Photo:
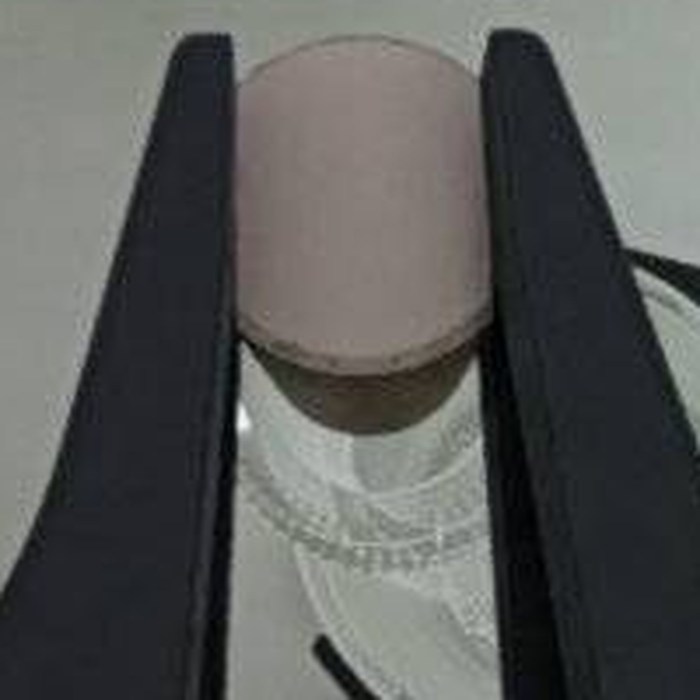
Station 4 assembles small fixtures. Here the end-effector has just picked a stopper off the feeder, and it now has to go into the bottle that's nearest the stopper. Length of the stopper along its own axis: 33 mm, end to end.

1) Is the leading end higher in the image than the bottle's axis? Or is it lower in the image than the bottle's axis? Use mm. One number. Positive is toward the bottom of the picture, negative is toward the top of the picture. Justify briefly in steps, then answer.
Leading end at (368,332), bottle at (373,360)
Gap along the axis ≈ 2.2 mm
Pushed straight in, it lands at (372,336)
Its miss has a component of 24.0 px toward the top of the picture
Scale that way ≈ 12.61 px/mm
Offset = 24.0 / 12.61 = 1.9 mm
Answer: -1.9
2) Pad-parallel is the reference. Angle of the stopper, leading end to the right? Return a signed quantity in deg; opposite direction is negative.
3
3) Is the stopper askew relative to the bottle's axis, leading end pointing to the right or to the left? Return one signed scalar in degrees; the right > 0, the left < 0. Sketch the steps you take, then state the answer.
Leading end at (368,332)
30 mm back along its center line: (361,210)
If it were straight, that would be at (291,264)
The difference has a component of 67.5 px to the right
At about 15.21 px/mm, that's 67.5 / 15.21 = 4.4 mm
Its rear end leans asin(4.4 / 30) = 8° that way, so its leading end points to the left
Answer: -8
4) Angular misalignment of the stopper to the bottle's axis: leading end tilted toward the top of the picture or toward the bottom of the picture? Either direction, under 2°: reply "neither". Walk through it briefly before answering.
Leading end at (368,332)
30 mm back along its center line: (361,210)
If it were straight, that would be at (291,264)
The difference has a component of 52.9 px toward the top of the picture
At about 15.27 px/mm, that's 52.9 / 15.27 = 3.5 mm
Its rear end leans asin(3.5 / 30) = 7° that way, so its leading end points toward the bottom of the picture
Answer: down
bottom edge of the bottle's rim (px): (372,504)
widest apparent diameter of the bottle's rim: 280 px
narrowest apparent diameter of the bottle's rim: 271 px
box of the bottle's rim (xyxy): [239, 223, 511, 503]
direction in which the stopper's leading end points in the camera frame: [0.01, 0.42, 0.91]
